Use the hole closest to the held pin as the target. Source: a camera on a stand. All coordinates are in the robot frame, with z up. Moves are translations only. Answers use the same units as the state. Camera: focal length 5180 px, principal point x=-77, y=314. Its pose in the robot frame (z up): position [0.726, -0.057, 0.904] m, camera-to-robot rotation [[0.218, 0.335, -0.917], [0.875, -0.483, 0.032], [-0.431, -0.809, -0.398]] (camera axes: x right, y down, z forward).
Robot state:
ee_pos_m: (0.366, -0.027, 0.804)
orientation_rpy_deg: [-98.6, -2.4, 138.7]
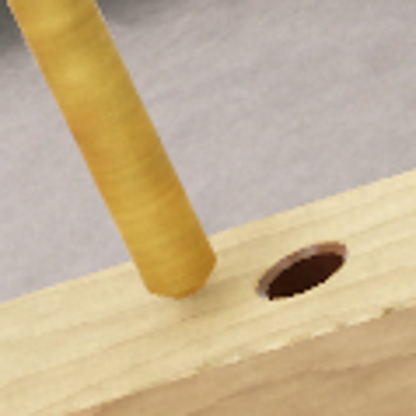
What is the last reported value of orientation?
[-98.6, -2.4, 138.7]
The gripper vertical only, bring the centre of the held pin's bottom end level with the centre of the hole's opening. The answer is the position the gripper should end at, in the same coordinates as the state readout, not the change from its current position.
(0.366, -0.027, 0.802)
